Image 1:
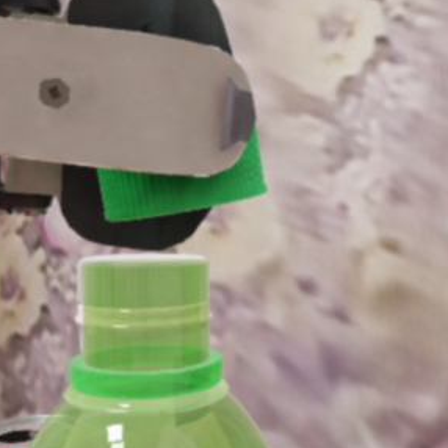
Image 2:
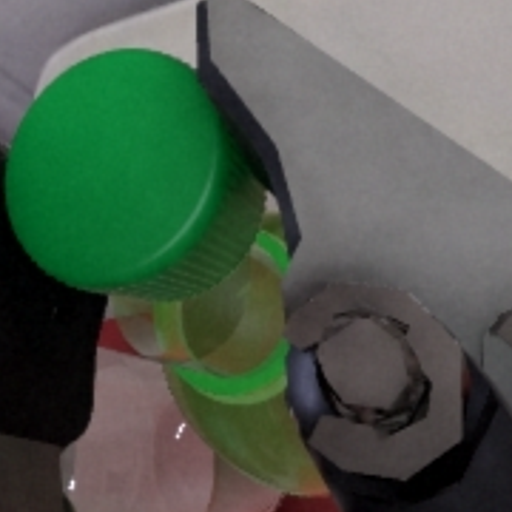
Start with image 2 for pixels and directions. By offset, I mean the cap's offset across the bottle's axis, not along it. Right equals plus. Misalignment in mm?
4 mm

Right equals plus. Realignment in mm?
-4 mm

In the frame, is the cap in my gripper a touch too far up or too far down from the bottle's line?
up

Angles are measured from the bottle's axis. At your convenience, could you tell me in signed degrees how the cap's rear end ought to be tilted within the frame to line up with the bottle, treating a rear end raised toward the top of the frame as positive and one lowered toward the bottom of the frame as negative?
+9°

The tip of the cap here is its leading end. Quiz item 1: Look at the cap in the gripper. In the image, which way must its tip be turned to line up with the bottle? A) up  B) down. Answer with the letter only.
B

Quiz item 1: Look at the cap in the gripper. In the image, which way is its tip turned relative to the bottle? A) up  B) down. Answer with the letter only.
A

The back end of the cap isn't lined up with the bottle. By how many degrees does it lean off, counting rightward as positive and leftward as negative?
+6°

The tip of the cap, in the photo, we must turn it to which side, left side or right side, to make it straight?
right

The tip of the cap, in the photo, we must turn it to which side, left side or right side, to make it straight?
right
